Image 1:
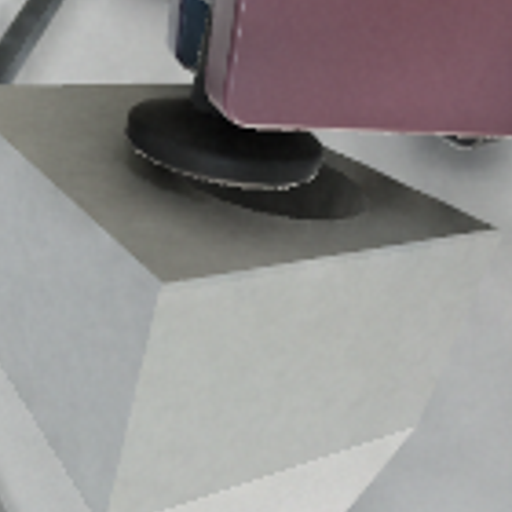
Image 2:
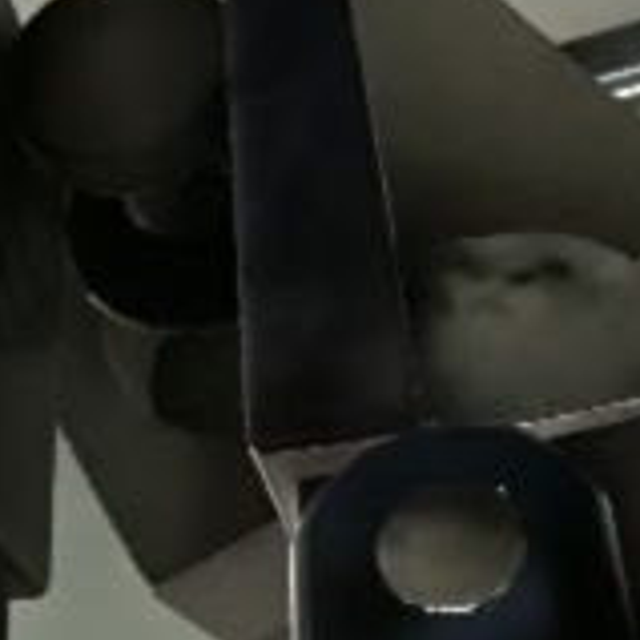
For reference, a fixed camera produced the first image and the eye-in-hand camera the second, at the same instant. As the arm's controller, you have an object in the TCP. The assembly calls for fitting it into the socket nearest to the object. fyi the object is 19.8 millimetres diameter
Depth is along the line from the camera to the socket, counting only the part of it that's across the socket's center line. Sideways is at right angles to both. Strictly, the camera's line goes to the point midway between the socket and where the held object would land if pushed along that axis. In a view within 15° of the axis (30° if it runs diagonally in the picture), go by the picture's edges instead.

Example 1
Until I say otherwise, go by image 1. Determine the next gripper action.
Shift the object 5.1 mm right and 4.2 mm to the far side. Then guide it straight in.
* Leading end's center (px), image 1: [217, 152]
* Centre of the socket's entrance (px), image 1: [262, 174]
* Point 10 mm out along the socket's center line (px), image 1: [287, 87]
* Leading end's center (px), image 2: [196, 225]
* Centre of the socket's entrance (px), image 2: [237, 305]
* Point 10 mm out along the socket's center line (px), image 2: [205, 244]
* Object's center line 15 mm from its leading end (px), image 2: [143, 116]
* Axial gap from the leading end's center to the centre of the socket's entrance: 2.7 mm
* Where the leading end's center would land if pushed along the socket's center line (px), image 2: [204, 242]
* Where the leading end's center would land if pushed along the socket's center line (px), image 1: [211, 175]
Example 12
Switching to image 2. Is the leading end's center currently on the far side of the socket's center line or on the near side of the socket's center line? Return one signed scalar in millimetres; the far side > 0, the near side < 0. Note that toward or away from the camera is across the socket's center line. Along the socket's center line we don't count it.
6.6
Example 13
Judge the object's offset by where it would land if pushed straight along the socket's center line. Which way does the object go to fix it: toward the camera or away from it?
Toward the camera, 6.6 mm.
